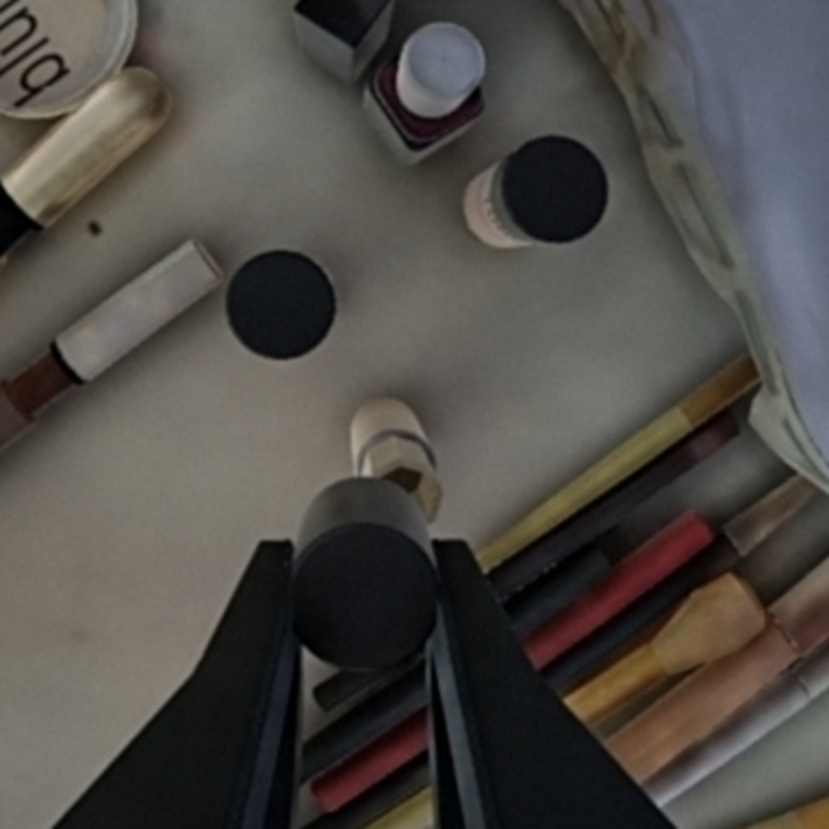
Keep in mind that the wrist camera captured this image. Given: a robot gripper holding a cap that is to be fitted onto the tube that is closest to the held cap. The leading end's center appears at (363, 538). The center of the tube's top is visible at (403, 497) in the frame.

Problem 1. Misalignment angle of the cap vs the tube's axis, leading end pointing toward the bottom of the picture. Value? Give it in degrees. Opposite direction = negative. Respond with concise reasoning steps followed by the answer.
Leading end at (363, 538)
20 mm back along its center line: (363, 579)
If it were straight, that would be at (367, 578)
The difference has a component of 0.8 px toward the bottom of the picture
At about 7.66 px/mm, that's 0.8 / 7.66 = 0.1 mm
Its tail end leans asin(0.1 / 20) = 0° that way
Final answer: 0
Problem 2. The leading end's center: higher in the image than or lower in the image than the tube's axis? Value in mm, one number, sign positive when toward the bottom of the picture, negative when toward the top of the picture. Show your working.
Leading end at (363, 538), tube at (403, 497)
Gap along the axis ≈ 38.7 mm
Pushed straight on, it lands at (358, 484)
Its miss has a component of 12.1 px toward the top of the picture
Scale that way ≈ 5.51 px/mm
Offset = 12.1 / 5.51 = 2.2 mm
Final answer: -2.2
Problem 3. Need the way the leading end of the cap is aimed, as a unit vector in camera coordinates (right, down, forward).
[0.07, -0.24, 0.97]
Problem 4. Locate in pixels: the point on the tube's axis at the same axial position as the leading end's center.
(418, 554)
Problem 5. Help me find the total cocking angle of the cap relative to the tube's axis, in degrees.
1°
